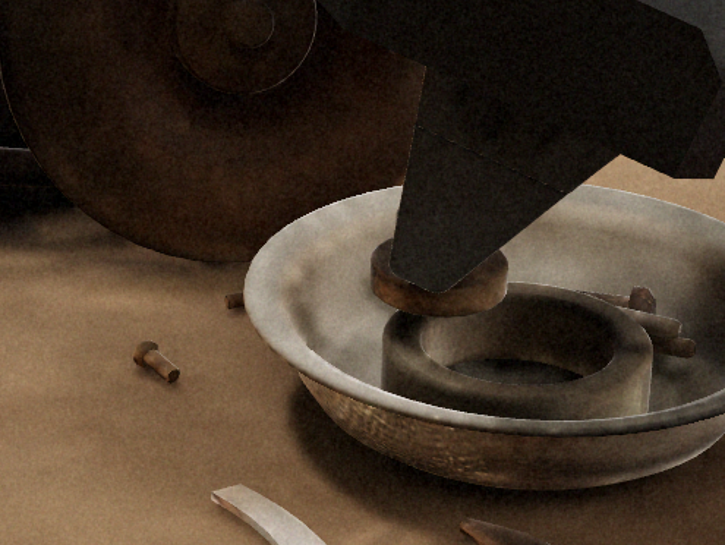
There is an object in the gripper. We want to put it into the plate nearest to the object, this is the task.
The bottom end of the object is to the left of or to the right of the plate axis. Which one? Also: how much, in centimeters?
1.7 cm left
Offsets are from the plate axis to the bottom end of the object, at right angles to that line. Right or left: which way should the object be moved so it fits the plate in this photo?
right
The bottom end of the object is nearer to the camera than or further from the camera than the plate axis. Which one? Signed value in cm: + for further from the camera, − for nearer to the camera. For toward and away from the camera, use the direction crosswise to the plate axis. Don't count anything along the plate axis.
-0.4
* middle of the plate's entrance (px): (530, 290)
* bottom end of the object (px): (438, 288)
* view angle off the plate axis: 64 degrees
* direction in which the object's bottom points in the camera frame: [-0.04, 0.90, 0.43]
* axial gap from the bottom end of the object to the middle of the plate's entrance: 0.1 cm
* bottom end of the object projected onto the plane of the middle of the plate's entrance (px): (437, 294)
